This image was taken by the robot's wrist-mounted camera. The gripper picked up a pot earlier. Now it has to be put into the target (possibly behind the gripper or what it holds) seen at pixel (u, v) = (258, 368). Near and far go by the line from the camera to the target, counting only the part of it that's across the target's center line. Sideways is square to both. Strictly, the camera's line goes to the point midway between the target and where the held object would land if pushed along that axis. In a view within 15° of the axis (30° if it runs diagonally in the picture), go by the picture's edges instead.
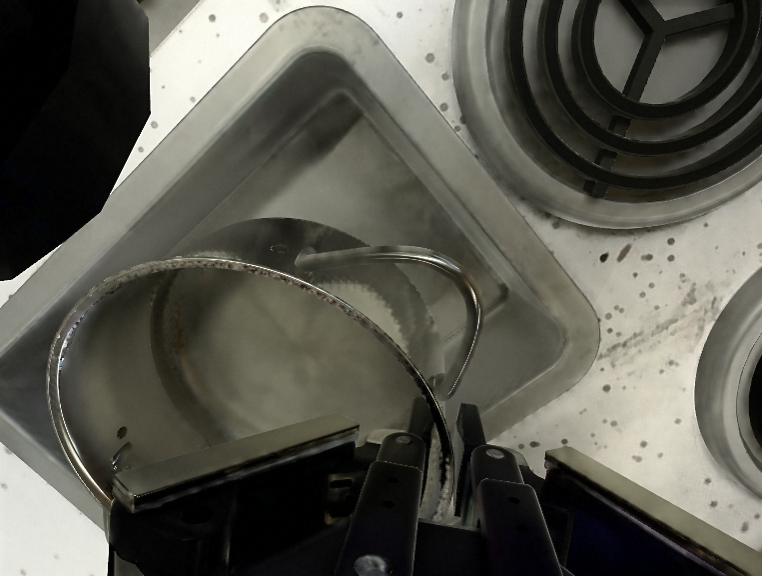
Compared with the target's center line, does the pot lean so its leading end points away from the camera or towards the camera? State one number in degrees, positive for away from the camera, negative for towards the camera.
-10
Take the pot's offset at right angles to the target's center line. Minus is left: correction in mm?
-12 mm
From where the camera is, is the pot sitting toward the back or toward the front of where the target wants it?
front
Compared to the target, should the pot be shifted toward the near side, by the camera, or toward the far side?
Toward the far side, 24 mm.
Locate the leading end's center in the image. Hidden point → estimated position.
(303, 348)
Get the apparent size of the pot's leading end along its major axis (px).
252 px
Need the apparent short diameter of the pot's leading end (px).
206 px
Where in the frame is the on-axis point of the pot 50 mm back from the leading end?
(257, 427)
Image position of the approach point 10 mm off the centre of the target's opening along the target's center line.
(251, 378)
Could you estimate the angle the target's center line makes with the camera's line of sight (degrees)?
31°
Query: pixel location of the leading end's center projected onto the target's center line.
(252, 376)
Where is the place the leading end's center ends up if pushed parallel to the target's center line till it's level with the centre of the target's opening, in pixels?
(307, 340)
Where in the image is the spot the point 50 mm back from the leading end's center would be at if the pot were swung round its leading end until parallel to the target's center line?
(271, 410)
